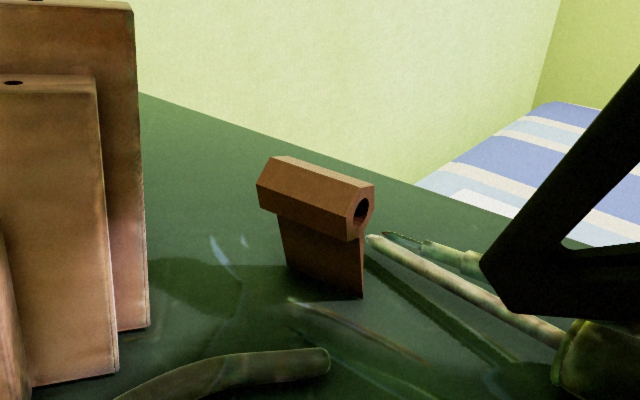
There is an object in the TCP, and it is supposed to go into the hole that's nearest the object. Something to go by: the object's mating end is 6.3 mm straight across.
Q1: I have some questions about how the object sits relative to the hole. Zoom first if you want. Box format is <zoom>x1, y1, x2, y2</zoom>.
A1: <zoom>280, 140, 510, 370</zoom>
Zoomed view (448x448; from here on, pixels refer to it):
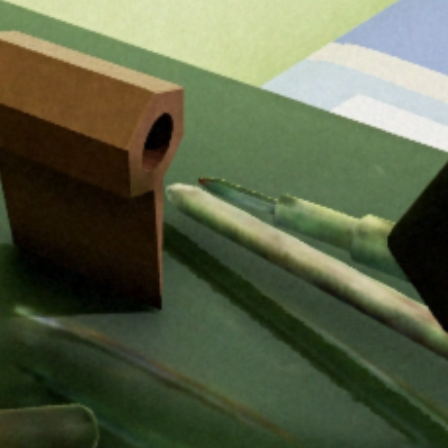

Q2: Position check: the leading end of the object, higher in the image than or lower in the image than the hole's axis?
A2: lower

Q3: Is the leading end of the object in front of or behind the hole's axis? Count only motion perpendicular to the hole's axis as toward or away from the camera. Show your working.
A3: Leading end at (199, 180), hole at (157, 142)
Gap along the axis ≈ 9.5 mm
Pushed straight in, it lands at (139, 157)
Its miss has a component of 11.6 px toward the viewer
Scale that way ≈ 2.7 px/mm
Offset = 11.6 / 2.7 = 4.3 mm
Answer: in front
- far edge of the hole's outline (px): (168, 146)
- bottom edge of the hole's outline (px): (146, 171)
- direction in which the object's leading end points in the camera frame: [-0.83, -0.29, 0.48]
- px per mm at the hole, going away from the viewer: 2.6
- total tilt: 2 deg
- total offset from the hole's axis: 5.2 mm
